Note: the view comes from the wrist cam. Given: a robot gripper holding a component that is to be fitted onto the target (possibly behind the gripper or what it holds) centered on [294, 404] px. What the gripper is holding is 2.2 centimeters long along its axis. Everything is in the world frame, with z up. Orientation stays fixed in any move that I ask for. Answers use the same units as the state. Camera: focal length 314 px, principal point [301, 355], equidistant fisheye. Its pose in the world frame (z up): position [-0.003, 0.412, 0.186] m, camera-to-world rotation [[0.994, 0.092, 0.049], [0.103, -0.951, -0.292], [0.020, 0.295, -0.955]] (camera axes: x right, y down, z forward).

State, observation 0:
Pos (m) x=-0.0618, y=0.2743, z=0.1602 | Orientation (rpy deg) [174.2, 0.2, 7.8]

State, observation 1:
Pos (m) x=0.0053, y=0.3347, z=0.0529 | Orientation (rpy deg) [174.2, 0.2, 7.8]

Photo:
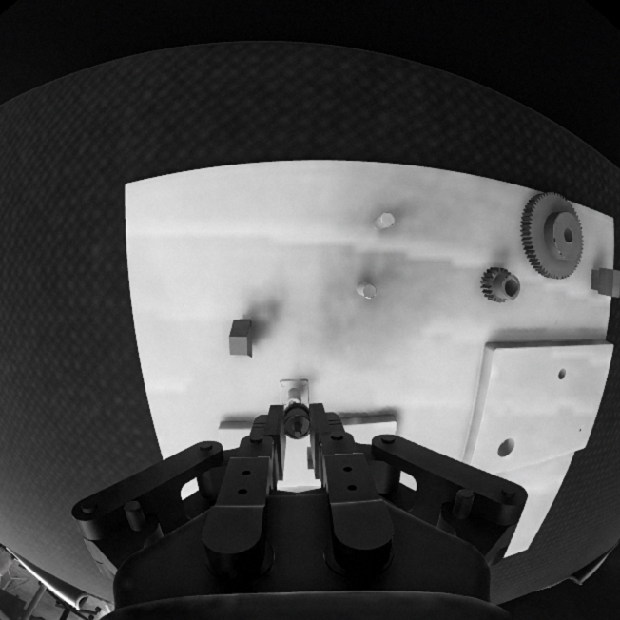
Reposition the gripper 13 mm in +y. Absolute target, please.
x=0.0053, y=0.3477, z=0.0529
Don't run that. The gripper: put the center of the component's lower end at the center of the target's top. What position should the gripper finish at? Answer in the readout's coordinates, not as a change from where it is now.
x=0.0040, y=0.3327, z=0.0359
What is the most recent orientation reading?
[174.2, 0.2, 7.8]
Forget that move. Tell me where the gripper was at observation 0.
x=-0.0618, y=0.2743, z=0.1602
